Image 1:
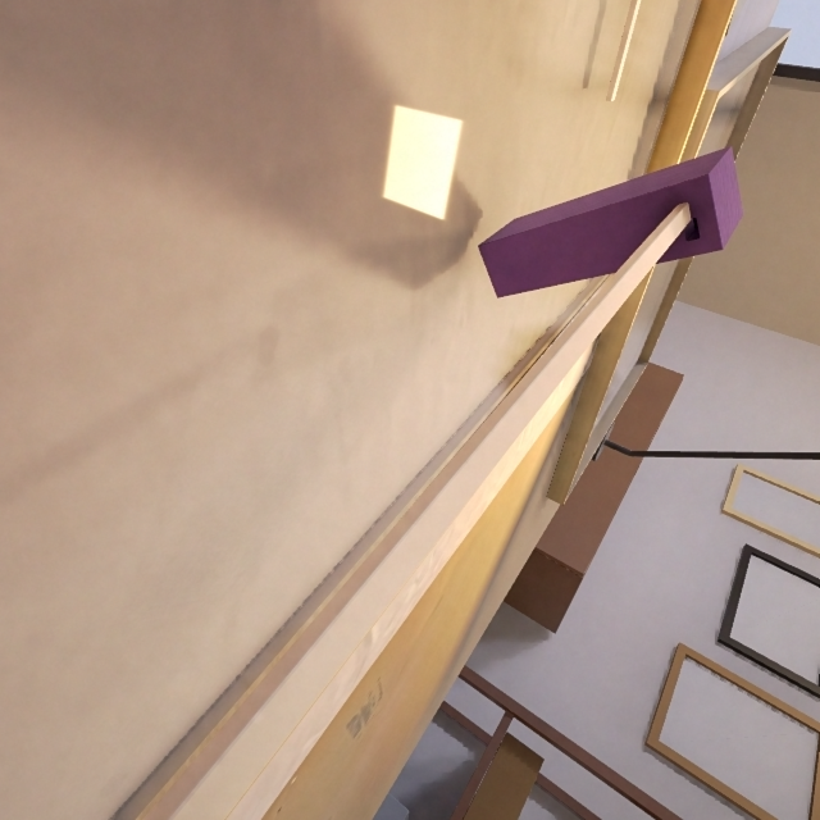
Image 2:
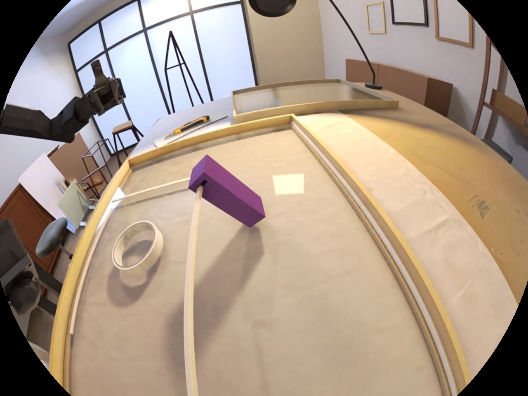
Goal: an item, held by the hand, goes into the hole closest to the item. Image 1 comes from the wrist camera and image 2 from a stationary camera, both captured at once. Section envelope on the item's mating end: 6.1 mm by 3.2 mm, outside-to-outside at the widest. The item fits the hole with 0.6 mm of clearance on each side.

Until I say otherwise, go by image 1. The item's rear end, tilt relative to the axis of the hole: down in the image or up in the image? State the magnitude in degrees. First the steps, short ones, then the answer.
Leading end at (684, 212)
50 mm back along its center line: (636, 271)
If it were straight, that would be at (635, 273)
The difference has a component of 2.3 px up in the image
At about 3.59 px/mm, that's 2.3 / 3.59 = 0.6 mm
Its rear end leans asin(0.6 / 50) = 1° that way, so its leading end points down in the image
So: up, 1 degree
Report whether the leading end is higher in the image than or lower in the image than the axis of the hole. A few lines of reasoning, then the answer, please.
Leading end at (684, 212), hole at (691, 229)
Gap along the axis ≈ 1.4 mm
Pushed straight in, it lands at (685, 211)
Its miss has a component of 17.0 px up in the image
Scale that way ≈ 3.18 px/mm
Offset = 17.0 / 3.18 = 5.3 mm
So: higher
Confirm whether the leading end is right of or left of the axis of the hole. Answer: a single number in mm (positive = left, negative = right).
3.7
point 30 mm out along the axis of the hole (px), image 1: (665, 264)
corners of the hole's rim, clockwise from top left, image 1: (681, 220), (696, 217), (700, 238), (686, 241)
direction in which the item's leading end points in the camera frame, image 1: [0.58, -0.55, 0.61]
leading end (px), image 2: (200, 188)
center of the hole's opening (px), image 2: (203, 183)
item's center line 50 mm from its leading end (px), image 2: (194, 229)
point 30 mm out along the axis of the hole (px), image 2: (201, 204)
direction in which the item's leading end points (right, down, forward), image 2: [-0.16, -0.66, 0.74]
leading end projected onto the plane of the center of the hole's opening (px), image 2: (200, 187)
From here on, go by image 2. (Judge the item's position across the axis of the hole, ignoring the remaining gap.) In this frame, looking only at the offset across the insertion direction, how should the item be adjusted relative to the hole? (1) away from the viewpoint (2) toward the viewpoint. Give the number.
2
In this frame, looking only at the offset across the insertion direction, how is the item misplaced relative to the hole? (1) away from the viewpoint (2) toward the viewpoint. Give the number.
1
